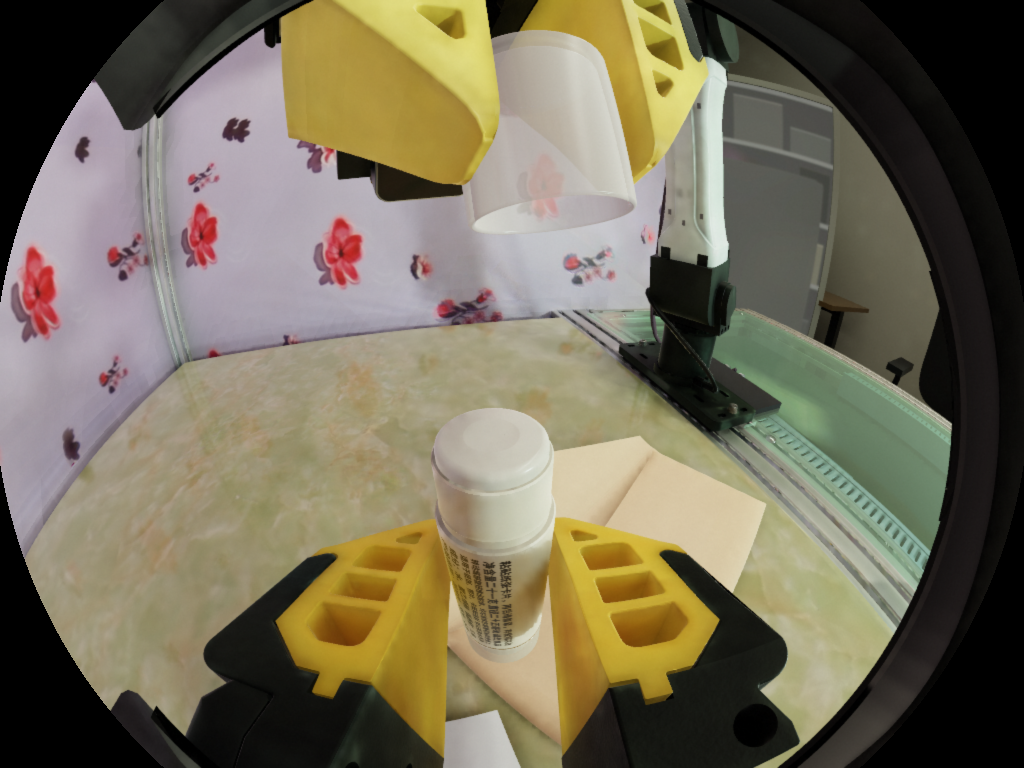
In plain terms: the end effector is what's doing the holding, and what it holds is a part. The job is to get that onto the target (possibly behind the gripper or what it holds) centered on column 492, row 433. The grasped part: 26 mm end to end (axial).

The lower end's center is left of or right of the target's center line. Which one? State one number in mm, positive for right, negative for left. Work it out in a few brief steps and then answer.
Lower end at (553, 217), target at (492, 433)
Gap along the axis ≈ 35.8 mm
Pushed straight on, it lands at (543, 421)
Its miss has a component of 50.7 px right
Scale that way ≈ 5.55 px/mm
Offset = 50.7 / 5.55 = 9.1 mm
So: 9.1
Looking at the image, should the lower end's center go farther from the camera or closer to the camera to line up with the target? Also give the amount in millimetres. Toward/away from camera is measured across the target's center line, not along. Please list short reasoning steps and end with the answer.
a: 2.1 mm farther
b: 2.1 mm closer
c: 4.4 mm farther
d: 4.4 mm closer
Lower end at (553, 217), target at (492, 433)
Gap along the axis ≈ 35.8 mm
Pushed straight on, it lands at (543, 421)
Its miss has a component of 13.8 px farther from the camera
Scale that way ≈ 3.15 px/mm
Offset = 13.8 / 3.15 = 4.4 mm
So: d
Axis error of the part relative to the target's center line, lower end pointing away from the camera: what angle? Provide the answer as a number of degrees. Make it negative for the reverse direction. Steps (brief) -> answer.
If it were straight, the part would be seen about 89° from end-on
It's seen about 102° from end-on
Its back end leans 102 - 89 = 13° farther from the camera, so its lower end points closer to the camera
So: -13
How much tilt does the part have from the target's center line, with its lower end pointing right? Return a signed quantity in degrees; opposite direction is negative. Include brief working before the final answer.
Lower end at (553, 217)
20 mm back along its center line: (532, 105)
If it were straight, that would be at (555, 93)
The difference has a component of 20.7 px left
At about 6.57 px/mm, that's 20.7 / 6.57 = 3.2 mm
Its back end leans asin(3.2 / 20) = 9° that way, so its lower end points right
So: 9
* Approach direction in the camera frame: [-0.01, 0.88, 0.47]
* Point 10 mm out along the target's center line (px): (491, 383)
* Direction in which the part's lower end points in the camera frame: [0.14, 0.96, 0.24]
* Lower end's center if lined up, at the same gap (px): (489, 217)
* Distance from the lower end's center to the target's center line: 10.1 mm
